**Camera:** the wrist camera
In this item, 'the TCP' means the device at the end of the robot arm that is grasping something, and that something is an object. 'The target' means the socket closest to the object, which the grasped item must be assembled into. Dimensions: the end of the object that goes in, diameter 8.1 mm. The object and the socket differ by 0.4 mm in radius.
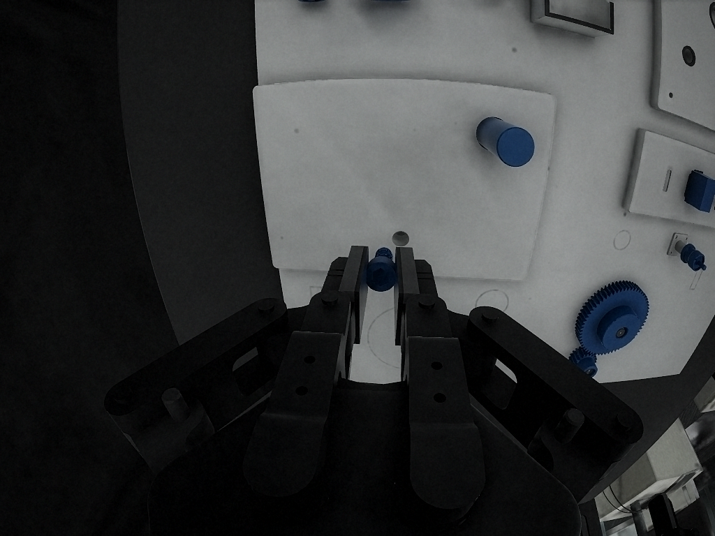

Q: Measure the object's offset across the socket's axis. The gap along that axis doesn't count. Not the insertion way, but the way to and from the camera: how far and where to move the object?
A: 2.3 mm farther from the camera
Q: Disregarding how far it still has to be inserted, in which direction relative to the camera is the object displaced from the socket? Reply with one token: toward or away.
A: toward
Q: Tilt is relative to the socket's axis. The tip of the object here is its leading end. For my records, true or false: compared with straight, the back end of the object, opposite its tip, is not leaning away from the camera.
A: True
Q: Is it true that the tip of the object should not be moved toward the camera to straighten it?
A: No
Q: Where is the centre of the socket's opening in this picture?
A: (400,239)
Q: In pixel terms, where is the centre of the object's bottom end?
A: (384,255)
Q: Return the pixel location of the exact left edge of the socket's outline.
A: (392,238)
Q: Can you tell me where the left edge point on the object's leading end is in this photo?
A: (375,254)
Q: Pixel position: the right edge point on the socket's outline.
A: (408,239)
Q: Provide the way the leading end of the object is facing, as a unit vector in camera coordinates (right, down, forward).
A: [0.12, -0.34, 0.93]
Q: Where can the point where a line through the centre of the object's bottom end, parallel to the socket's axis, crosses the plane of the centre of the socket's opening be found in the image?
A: (386,234)
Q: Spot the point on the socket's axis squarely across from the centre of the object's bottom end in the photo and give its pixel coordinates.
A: (399,261)
